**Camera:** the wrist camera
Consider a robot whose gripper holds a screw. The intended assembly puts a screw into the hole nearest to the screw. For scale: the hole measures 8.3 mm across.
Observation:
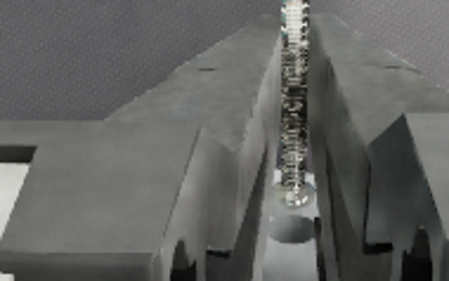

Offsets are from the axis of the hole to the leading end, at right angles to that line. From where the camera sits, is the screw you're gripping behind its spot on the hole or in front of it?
Behind
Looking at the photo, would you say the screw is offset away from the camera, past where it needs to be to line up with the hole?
Yes
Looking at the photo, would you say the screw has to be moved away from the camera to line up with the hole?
No
